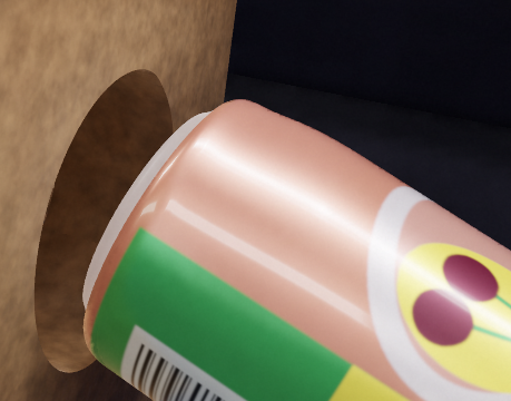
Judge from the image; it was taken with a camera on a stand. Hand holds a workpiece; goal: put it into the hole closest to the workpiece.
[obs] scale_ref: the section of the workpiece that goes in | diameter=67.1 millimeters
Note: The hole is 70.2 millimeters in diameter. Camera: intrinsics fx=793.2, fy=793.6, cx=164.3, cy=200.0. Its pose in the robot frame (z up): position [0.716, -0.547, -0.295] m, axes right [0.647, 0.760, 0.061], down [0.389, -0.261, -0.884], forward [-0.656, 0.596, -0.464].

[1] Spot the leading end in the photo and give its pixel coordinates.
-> [151, 211]
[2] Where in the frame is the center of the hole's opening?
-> [114, 221]
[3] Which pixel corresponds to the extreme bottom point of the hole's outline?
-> [75, 371]
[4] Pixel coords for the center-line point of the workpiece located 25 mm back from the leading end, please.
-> [246, 272]
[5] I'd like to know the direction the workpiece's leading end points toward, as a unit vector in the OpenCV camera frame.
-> [-0.82, -0.52, 0.24]
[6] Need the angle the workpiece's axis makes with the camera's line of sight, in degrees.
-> 76
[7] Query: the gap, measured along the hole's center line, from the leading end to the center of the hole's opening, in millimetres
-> 9
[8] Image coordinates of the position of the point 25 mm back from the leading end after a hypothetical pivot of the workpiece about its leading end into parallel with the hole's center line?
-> [258, 239]
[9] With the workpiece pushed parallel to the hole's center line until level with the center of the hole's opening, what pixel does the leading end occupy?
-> [116, 202]
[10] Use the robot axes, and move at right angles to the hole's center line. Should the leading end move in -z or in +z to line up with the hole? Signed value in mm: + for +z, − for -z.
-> -5
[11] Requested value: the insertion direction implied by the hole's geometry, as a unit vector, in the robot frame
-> [-0.89, -0.45, 0.00]
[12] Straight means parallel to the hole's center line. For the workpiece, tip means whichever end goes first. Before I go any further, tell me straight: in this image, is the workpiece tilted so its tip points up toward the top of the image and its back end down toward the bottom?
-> Yes
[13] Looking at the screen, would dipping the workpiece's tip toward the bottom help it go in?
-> Yes
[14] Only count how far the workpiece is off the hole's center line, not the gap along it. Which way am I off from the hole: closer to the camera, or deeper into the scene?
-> Closer to the camera.
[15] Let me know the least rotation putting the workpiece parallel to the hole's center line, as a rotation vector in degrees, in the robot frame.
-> [8, -16, 5]
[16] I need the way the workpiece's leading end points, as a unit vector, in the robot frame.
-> [-0.89, -0.34, 0.30]
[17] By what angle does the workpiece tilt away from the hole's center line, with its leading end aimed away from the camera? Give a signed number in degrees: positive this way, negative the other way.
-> -5
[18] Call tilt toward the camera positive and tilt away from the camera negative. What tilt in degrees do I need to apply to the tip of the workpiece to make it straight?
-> -5°
